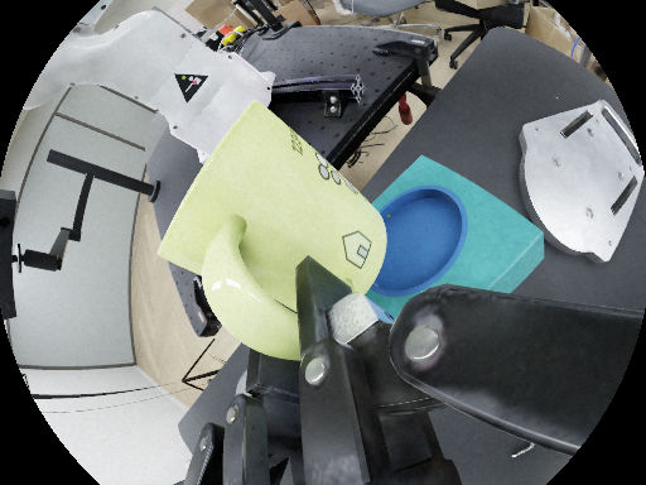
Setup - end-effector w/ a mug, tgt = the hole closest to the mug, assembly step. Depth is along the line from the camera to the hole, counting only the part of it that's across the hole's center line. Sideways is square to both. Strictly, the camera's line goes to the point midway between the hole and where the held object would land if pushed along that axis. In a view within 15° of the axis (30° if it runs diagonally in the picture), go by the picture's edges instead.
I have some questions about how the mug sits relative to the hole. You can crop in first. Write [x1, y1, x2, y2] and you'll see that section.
[170, 70, 540, 440]
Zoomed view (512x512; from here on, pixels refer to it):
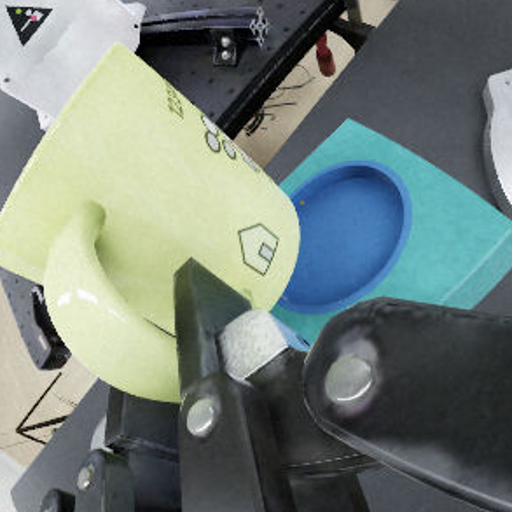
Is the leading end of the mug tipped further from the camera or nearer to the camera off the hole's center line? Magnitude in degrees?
further, 7°
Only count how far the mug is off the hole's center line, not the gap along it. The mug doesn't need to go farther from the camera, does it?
No, it doesn't.
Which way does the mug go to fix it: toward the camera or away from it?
Toward the camera, 3.6 mm.
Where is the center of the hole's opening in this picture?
[327, 228]
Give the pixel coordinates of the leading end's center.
[224, 259]
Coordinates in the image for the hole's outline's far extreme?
[286, 204]
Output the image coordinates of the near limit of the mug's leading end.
[270, 312]
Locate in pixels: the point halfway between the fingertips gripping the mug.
[183, 312]
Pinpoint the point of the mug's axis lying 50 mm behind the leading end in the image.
[140, 206]
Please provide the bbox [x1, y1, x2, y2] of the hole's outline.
[265, 165, 403, 306]
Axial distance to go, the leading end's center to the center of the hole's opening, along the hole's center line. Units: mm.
36.9 mm
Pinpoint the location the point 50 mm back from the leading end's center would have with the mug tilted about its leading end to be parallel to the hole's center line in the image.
[137, 201]
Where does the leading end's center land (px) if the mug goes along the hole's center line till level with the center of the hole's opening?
[271, 290]
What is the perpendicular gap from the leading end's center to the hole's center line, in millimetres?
44.8 mm
